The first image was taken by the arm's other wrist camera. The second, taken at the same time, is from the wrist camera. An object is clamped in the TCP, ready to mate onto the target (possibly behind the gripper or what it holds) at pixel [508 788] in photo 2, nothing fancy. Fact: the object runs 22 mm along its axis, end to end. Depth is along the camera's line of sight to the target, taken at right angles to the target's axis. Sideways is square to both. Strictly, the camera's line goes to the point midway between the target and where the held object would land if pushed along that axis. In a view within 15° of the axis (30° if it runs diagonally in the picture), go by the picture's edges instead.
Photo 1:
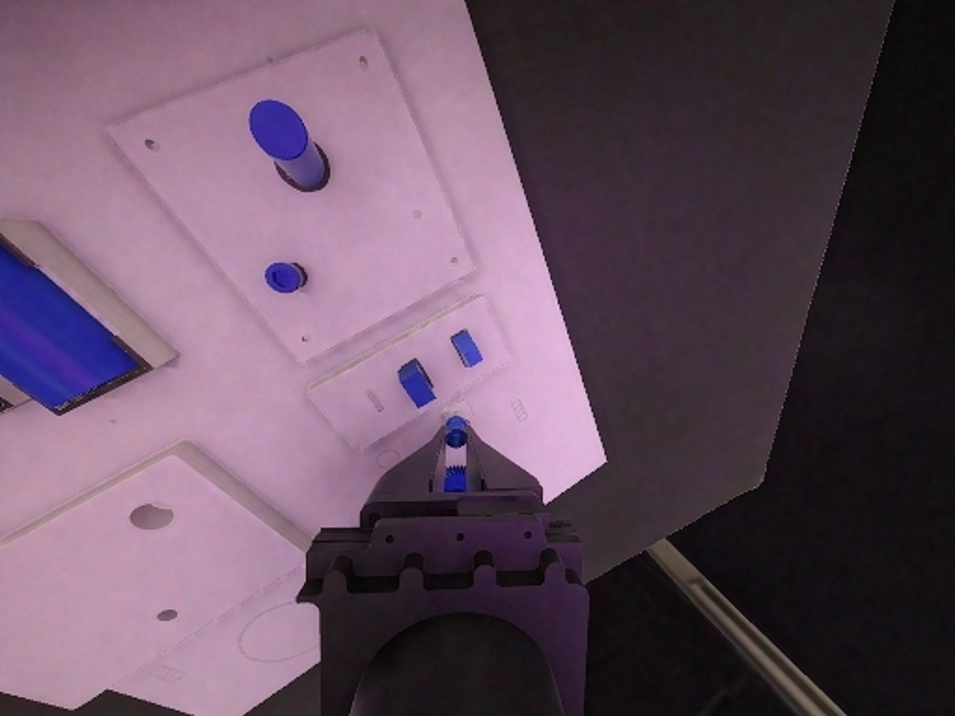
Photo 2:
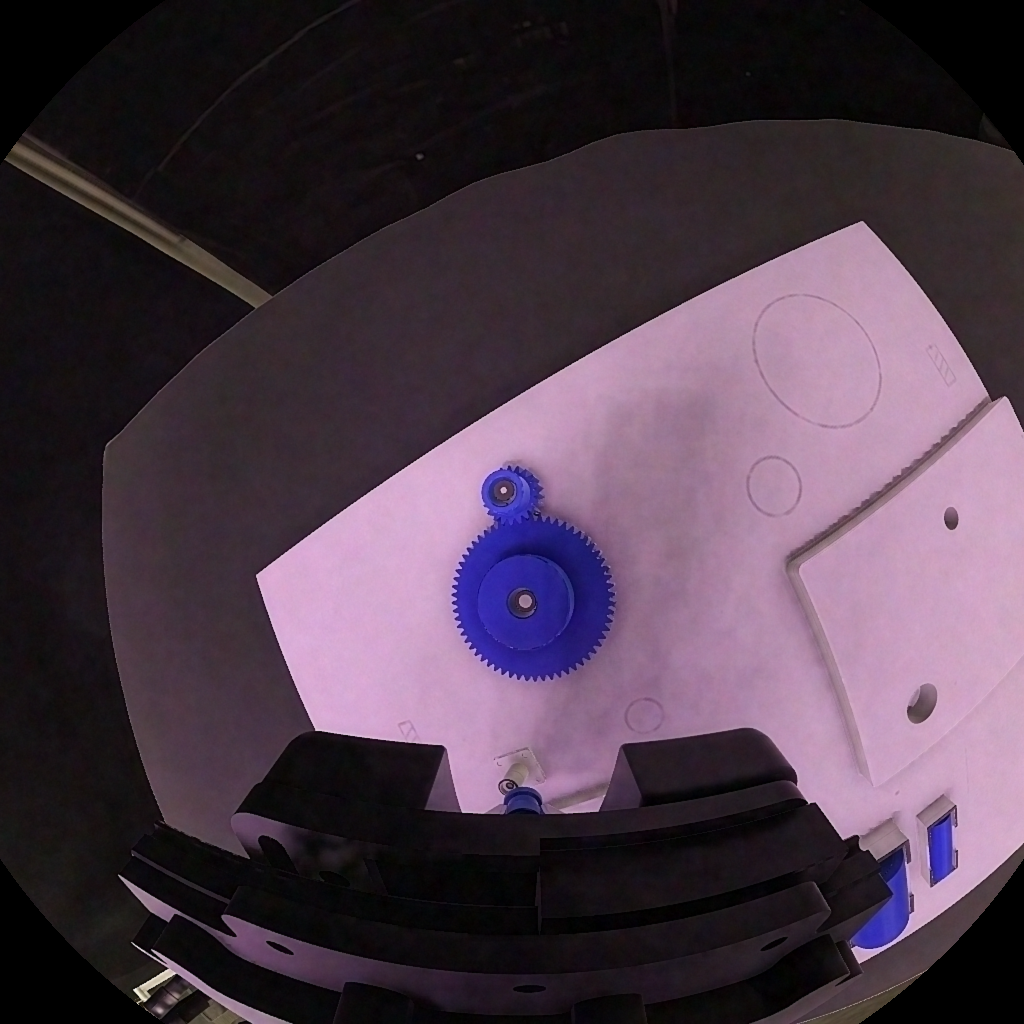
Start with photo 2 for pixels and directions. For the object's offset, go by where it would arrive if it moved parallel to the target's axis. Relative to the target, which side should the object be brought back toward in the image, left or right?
Left
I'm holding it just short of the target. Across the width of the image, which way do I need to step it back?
To the left.
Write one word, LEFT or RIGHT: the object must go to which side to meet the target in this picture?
LEFT
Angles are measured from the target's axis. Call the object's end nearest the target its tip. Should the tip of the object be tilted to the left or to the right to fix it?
The tip should be tilted to the right.
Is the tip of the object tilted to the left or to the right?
The tip is tilted to the left.
